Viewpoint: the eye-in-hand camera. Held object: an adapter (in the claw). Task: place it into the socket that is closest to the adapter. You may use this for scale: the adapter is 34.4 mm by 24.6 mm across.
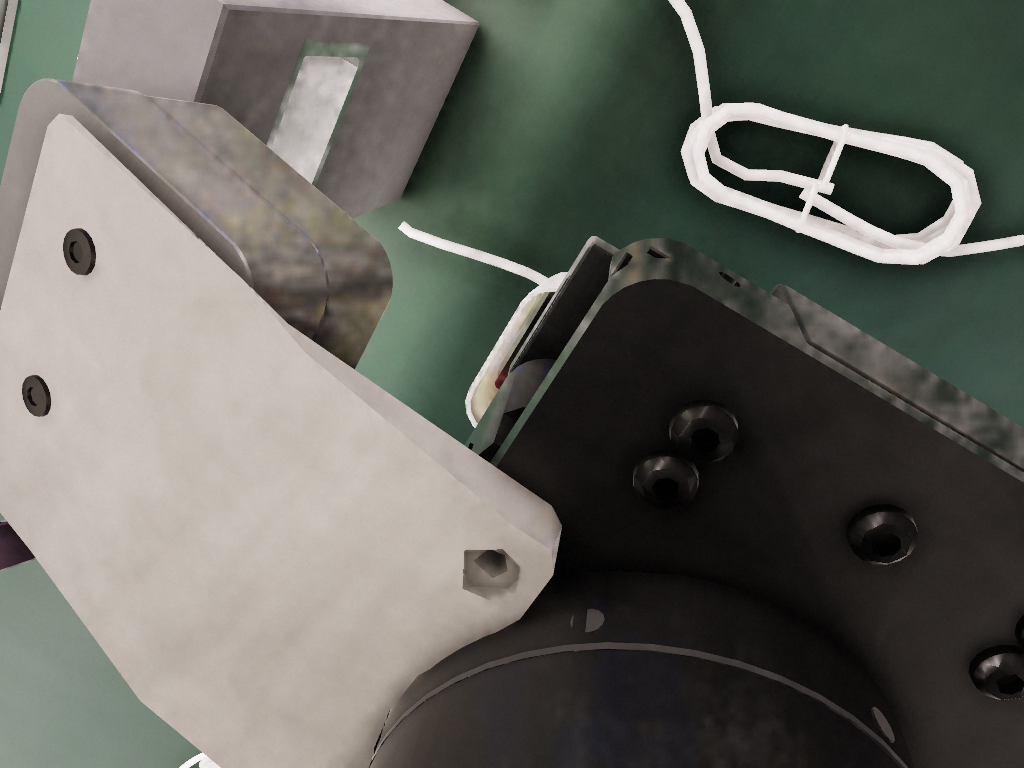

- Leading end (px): [507, 333]
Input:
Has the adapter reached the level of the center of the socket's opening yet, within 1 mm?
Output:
No
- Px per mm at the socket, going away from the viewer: 1.9
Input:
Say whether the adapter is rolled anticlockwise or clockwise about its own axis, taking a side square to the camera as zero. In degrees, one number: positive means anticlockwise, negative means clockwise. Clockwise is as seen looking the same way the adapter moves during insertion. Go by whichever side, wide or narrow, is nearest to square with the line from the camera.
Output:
17.3
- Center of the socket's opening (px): [305, 134]
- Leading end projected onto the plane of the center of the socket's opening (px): [273, 188]
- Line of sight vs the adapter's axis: 86.4 degrees
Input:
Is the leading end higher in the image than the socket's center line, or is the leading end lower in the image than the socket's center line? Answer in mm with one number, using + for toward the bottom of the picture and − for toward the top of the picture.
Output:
13
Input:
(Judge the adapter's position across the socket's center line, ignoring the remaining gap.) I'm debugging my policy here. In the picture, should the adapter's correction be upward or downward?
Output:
Upward
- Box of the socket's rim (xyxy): [246, 54, 363, 217]
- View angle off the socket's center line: 67.7 degrees
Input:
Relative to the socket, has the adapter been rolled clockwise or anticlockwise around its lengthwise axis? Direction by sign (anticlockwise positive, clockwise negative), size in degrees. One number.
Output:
-6.9
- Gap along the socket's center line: 58 mm
